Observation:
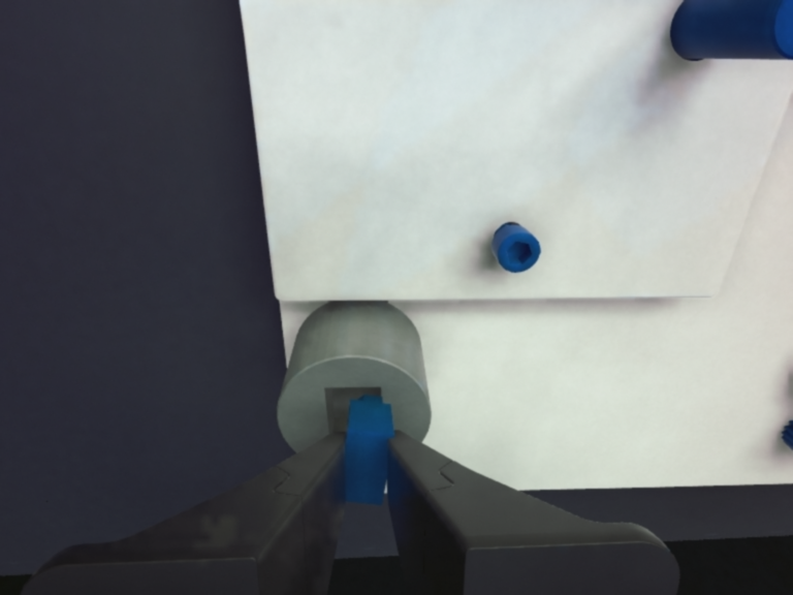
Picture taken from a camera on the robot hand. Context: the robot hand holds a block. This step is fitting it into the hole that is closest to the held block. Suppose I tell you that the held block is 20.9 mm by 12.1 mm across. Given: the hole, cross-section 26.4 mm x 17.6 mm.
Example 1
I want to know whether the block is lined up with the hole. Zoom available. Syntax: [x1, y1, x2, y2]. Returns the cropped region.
[290, 310, 510, 530]
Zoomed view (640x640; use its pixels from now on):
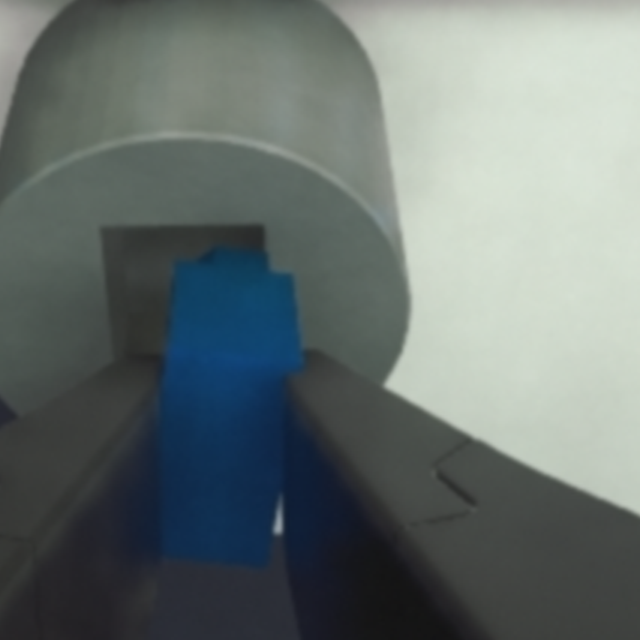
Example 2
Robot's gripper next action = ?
Tilt the block's tail end 15° away from the camera, pivoting on its leading end. Turn it 10° counterclockwise, as seen from its tail end. Shift the block 3.6 mm left and 2.7 mm away from the camera. Then guide it straight in.
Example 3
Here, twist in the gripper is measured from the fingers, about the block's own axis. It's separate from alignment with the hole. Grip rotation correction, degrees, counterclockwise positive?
+9°
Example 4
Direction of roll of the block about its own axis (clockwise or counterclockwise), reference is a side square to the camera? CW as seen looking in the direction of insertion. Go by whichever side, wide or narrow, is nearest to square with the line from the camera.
Clockwise
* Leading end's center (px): (220, 318)
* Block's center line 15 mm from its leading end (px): (220, 393)
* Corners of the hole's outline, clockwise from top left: (100, 226), (266, 223), (267, 404), (115, 408)
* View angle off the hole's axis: 43°
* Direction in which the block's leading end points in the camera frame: [-0.06, -0.23, 0.97]
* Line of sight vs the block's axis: 28°
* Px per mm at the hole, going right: 9.1
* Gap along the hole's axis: 2.7 mm
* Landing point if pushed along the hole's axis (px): (221, 301)
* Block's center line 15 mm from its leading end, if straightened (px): (217, 426)
